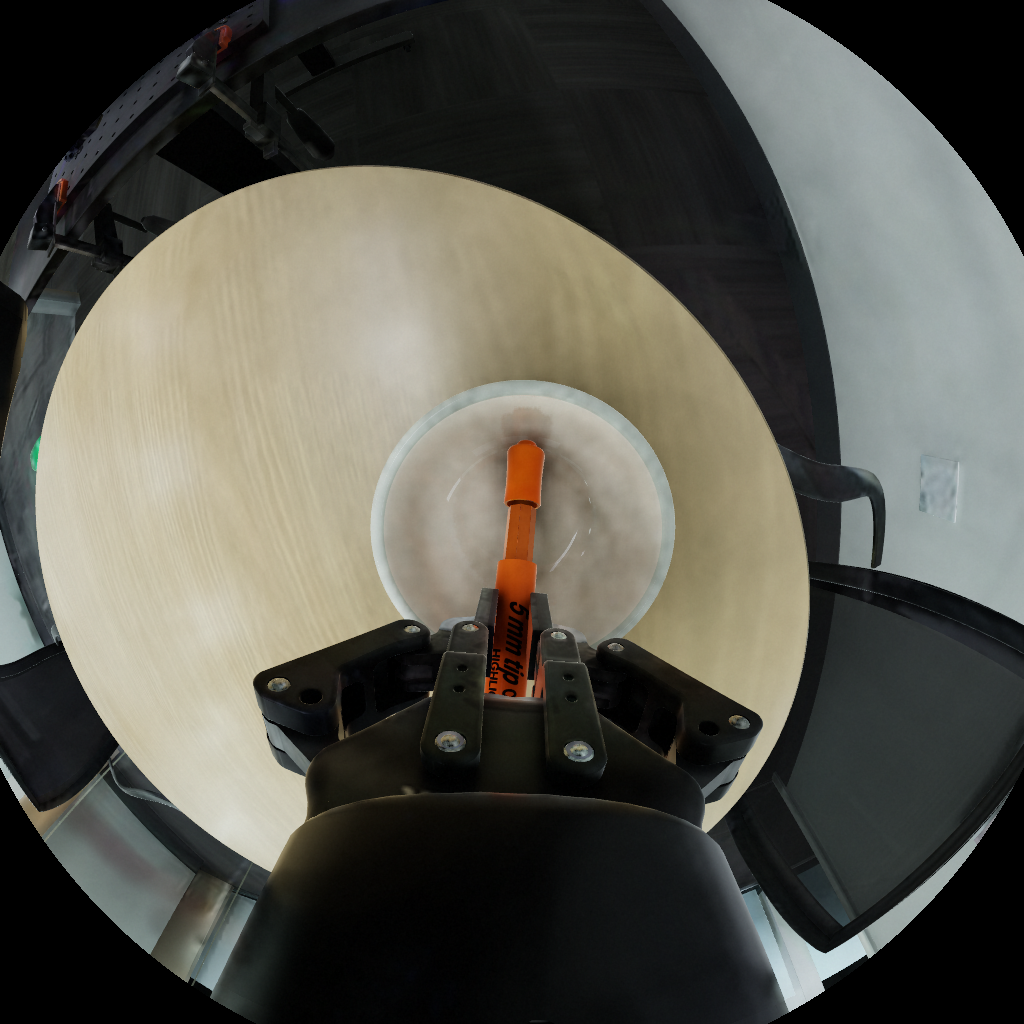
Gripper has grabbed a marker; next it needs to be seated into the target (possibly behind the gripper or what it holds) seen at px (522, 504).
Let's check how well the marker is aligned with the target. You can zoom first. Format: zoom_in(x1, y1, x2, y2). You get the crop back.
zoom_in(450, 480, 570, 600)
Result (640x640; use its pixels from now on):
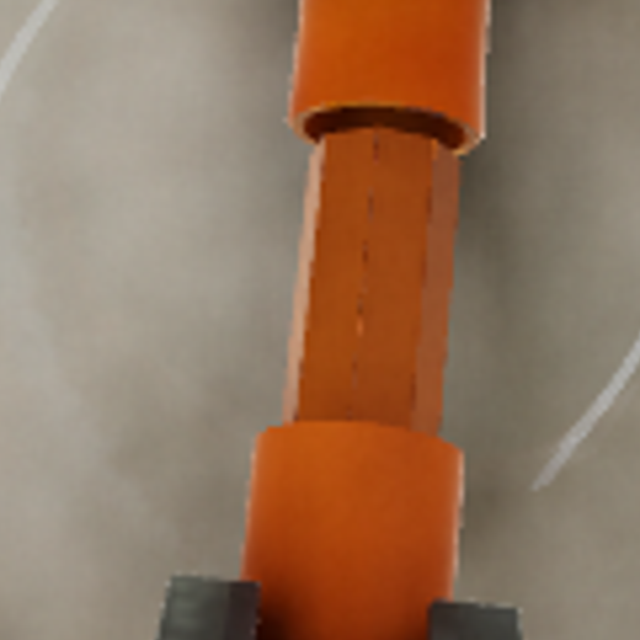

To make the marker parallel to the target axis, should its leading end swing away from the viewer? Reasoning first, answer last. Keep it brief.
If it were straight, the marker would be seen about 73° from end-on
It's seen about 66° from end-on
Its tail end leans 73 - 66 = 7° toward the viewer, so its leading end points away from the viewer
Answer: no

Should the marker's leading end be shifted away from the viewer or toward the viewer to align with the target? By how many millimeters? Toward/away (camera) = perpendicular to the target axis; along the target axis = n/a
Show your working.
Leading end at [385, 158], target at [384, 132]
Gap along the axis ≈ 2.5 mm
Pushed straight in, it lands at [387, 132]
Its miss has a component of 0.5 px toward the viewer
Scale that way ≈ 3.43 px/mm
Offset = 0.5 / 3.43 = 0.1 mm
Answer: away, 0.1 mm
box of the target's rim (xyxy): [302, 105, 467, 158]
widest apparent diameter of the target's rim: 166 px
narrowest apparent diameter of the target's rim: 51 px
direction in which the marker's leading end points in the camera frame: [0.09, -0.92, 0.39]
